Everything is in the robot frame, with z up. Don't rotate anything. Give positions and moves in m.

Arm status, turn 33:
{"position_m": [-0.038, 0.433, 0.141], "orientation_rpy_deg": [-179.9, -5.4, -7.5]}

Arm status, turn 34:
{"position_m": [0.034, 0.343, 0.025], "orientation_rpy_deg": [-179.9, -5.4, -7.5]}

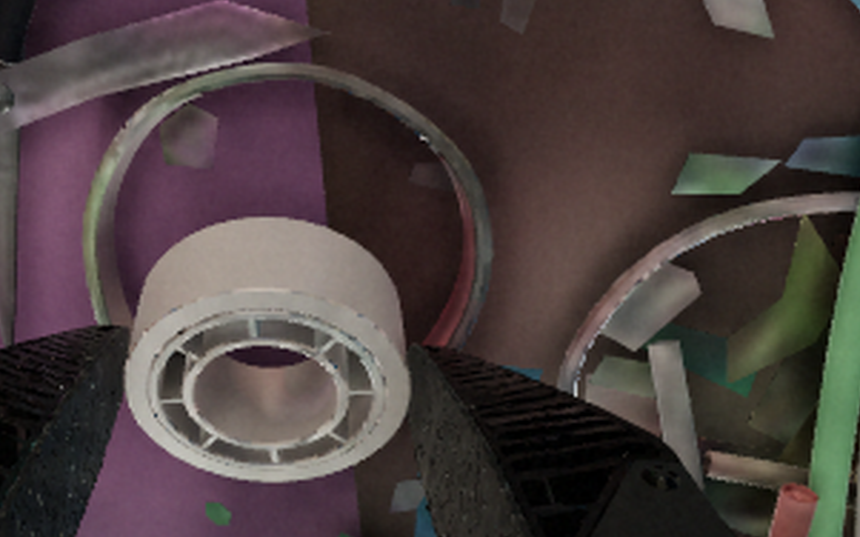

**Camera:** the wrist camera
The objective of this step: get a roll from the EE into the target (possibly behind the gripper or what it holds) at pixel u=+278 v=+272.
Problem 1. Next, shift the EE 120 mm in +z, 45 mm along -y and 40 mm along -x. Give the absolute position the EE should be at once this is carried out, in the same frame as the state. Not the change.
[-0.006, 0.298, 0.145]

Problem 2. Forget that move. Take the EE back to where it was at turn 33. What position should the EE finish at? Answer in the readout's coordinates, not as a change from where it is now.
[-0.038, 0.433, 0.141]
